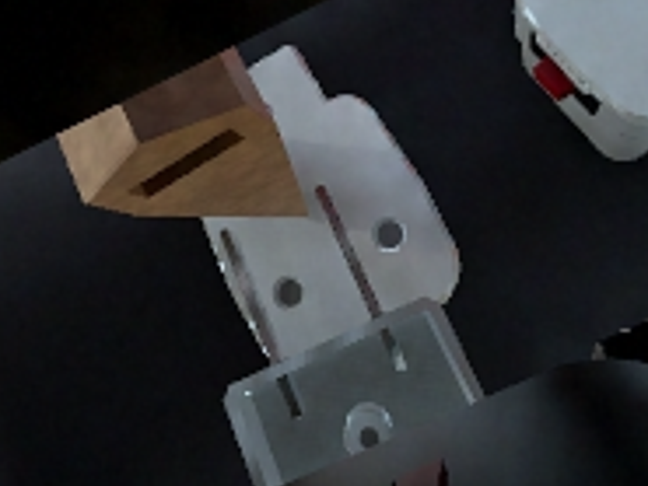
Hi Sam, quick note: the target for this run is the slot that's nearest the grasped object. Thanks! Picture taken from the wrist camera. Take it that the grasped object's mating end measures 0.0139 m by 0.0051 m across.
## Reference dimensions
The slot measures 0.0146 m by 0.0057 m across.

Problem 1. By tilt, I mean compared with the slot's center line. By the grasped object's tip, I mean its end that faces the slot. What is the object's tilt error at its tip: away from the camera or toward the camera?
The tip is off by 4° toward the camera.

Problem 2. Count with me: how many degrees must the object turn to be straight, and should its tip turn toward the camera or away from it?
4 degrees, away from the camera.

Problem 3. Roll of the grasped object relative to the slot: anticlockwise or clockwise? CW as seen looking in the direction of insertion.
clockwise

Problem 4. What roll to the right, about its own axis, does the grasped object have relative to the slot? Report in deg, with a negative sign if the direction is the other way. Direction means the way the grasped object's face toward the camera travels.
10

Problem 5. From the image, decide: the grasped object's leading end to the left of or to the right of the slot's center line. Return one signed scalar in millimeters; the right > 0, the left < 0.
6.9

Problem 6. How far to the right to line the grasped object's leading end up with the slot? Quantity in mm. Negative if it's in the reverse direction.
-6.9

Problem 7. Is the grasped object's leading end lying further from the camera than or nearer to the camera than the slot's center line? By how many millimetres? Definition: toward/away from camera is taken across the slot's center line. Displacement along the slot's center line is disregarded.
further, 5.2 mm

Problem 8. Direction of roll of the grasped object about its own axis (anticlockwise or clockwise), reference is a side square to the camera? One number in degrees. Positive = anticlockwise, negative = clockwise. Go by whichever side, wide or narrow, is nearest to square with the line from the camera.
3

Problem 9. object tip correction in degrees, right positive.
-4

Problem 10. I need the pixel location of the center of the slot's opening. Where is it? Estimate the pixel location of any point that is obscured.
(186, 164)

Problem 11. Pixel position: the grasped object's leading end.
(273, 210)

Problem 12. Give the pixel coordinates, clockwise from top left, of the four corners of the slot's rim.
(125, 192), (229, 128), (245, 138), (147, 198)

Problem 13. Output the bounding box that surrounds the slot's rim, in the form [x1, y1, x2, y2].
[125, 128, 245, 198]

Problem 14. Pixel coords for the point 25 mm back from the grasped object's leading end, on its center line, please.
(360, 415)

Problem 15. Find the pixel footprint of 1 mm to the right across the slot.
8.4

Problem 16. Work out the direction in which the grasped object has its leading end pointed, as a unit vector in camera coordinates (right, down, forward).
[-0.39, -0.86, 0.34]

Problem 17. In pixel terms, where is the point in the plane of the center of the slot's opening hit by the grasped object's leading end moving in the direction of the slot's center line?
(243, 152)
